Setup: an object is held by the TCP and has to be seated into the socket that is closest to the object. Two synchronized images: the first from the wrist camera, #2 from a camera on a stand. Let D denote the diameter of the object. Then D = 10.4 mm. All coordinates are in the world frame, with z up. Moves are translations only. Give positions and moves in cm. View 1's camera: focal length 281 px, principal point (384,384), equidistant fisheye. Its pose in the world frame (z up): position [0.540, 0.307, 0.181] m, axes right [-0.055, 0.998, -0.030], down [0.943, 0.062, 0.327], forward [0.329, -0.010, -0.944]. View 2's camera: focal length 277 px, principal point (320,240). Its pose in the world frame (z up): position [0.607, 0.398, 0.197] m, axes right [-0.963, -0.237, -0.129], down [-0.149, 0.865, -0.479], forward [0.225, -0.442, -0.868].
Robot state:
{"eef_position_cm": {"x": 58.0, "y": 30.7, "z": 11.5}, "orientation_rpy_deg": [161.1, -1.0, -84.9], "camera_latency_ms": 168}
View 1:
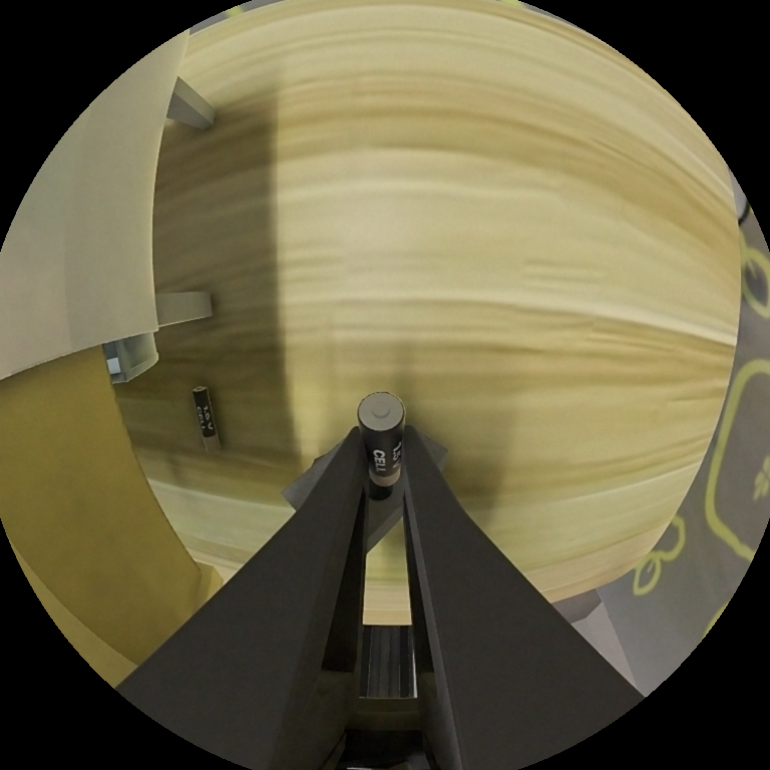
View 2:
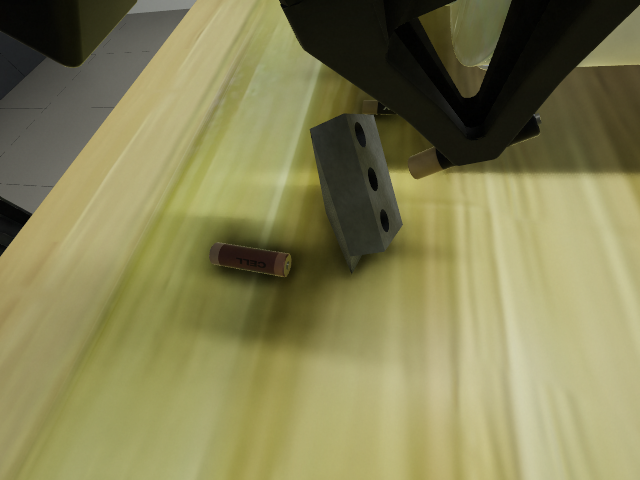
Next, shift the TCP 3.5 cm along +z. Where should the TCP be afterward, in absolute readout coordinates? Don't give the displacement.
{"x": 58.0, "y": 30.7, "z": 15.0}
